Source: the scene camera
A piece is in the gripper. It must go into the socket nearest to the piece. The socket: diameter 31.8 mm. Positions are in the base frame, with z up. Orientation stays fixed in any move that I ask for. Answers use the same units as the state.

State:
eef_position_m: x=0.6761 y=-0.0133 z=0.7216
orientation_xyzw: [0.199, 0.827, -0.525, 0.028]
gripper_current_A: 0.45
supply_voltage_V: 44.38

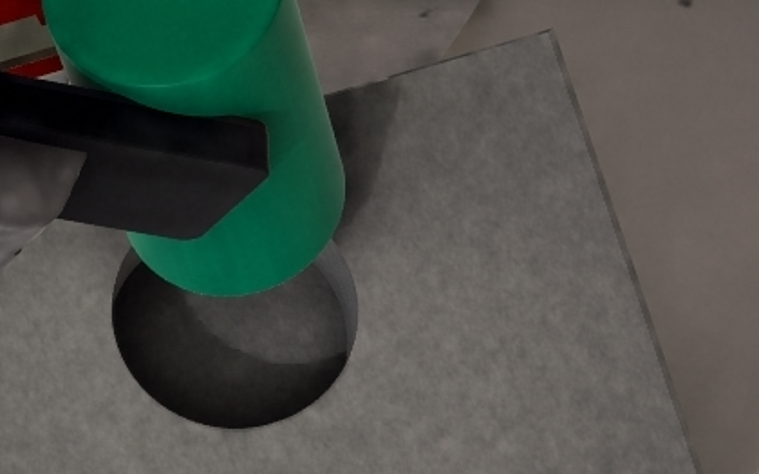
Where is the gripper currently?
x=0.6761 y=-0.0133 z=0.7216
